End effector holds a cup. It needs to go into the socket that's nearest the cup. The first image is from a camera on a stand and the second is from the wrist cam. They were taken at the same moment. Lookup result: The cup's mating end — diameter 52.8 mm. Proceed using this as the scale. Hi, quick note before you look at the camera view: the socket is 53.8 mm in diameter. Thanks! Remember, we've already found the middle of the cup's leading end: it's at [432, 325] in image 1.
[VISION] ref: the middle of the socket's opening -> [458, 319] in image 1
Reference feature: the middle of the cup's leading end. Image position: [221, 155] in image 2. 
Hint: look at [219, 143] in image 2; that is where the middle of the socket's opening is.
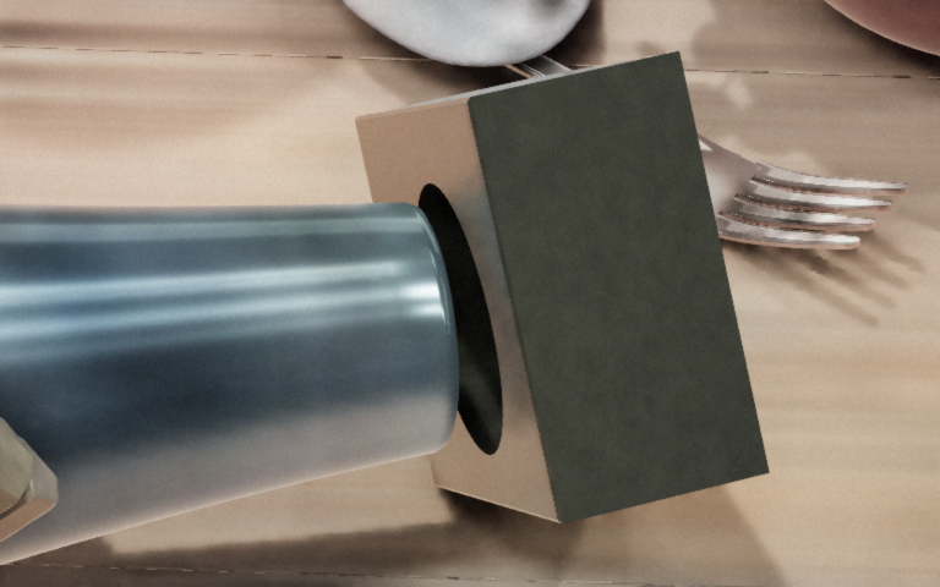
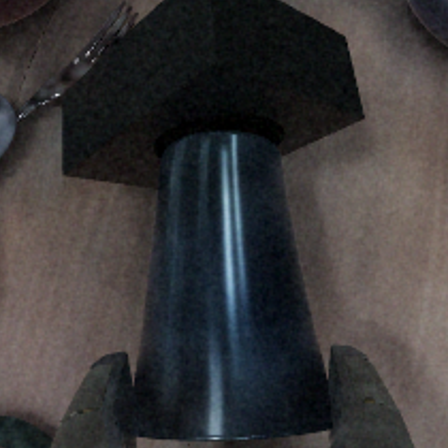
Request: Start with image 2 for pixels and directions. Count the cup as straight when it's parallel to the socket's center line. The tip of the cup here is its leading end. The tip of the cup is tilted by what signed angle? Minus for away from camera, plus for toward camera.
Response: -4°

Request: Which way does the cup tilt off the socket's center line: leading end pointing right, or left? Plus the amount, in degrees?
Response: 5° right

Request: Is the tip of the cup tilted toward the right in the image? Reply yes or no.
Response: yes
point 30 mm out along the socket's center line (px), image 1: [308, 354]
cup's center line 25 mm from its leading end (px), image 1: [304, 341]
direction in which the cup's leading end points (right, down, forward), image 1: [0.97, -0.11, 0.21]
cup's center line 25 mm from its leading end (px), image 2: [222, 214]
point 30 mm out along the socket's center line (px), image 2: [227, 214]
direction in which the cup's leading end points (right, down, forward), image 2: [-0.05, -0.95, 0.32]
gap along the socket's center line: 5 mm
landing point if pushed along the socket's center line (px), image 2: [219, 143]
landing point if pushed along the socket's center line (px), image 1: [459, 319]

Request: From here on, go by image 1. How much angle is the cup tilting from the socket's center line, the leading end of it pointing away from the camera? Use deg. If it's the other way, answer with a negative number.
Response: 0
